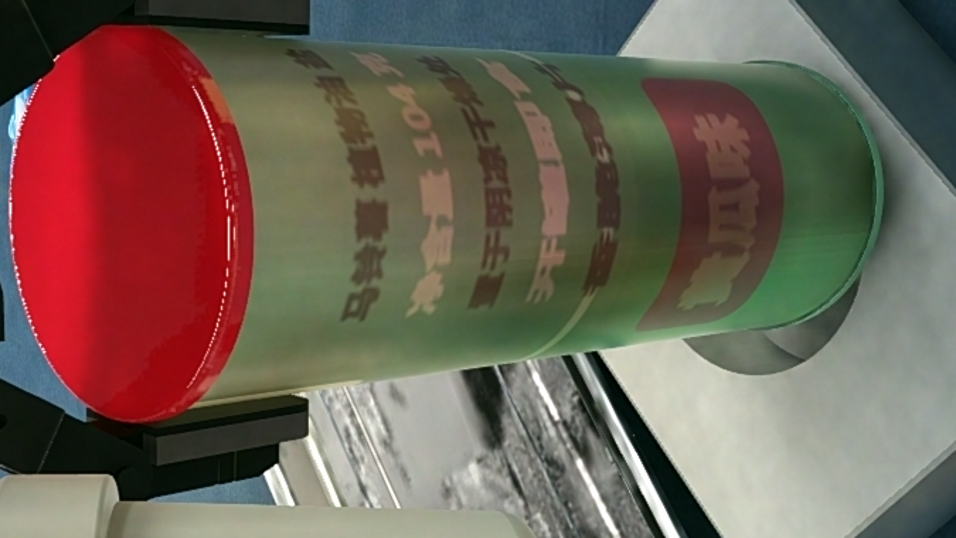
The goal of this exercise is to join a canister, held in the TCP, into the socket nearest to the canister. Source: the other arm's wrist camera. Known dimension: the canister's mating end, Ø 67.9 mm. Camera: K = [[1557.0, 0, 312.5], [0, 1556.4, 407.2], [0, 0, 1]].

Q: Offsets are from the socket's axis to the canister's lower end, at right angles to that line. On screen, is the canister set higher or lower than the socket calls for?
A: higher
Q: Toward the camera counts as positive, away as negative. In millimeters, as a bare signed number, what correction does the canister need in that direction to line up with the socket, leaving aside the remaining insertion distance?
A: -6.6
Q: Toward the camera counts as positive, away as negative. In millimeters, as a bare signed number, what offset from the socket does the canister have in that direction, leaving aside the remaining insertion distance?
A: 6.6
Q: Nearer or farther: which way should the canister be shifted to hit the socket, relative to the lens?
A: Farther
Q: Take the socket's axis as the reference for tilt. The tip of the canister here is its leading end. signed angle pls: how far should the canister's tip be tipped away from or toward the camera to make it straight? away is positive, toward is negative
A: -5°
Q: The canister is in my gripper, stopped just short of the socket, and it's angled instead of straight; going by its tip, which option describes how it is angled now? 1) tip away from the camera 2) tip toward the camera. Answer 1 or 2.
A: 1
